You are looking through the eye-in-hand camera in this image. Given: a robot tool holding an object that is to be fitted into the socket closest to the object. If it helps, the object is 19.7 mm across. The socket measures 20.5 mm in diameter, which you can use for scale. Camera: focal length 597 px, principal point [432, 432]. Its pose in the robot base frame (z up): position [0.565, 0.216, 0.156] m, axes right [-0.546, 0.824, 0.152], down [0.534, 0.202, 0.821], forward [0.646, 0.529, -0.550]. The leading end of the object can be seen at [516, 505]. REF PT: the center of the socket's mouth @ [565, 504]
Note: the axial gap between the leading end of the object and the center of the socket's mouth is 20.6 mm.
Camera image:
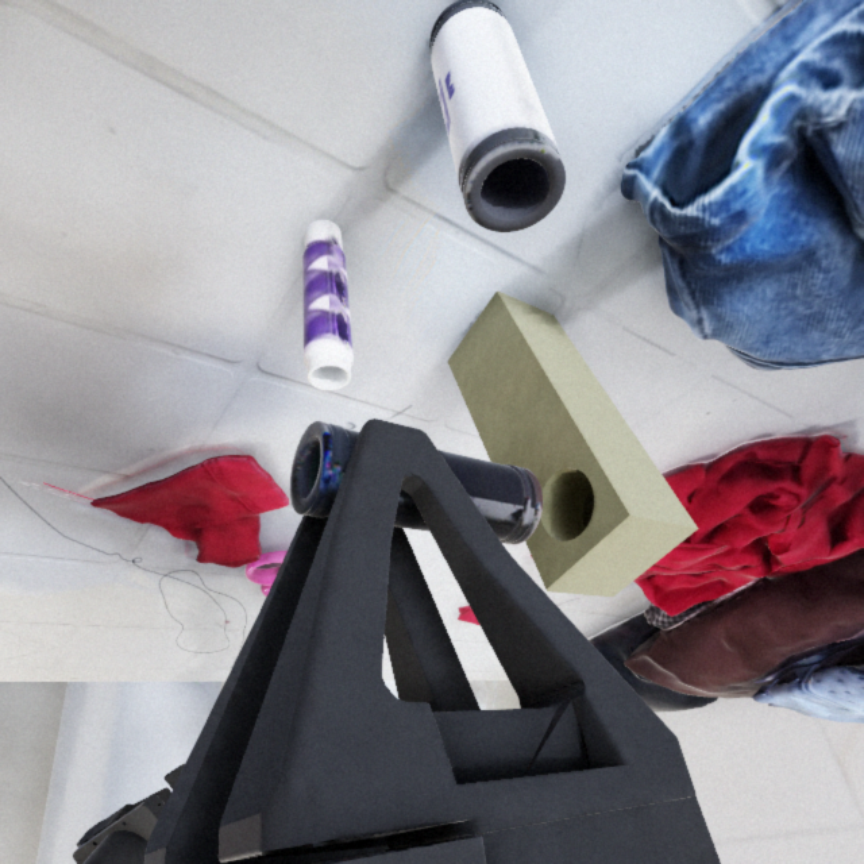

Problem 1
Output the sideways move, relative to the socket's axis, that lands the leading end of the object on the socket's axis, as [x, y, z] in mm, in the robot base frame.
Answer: [1.2, 0.0, -4.4]

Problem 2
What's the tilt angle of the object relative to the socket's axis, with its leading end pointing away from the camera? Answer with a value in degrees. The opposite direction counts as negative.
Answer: -1

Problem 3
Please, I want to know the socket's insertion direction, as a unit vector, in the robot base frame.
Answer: [0.00, 1.00, 0.00]

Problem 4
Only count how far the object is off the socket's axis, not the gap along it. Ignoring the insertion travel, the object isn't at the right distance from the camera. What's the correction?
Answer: Move it farther from the camera.
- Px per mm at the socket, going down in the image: 3.6
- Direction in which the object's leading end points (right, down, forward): [0.83, 0.20, 0.51]
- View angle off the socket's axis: 44 deg
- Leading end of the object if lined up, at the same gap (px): [509, 493]
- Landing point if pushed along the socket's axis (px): [572, 516]
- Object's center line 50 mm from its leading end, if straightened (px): [340, 473]
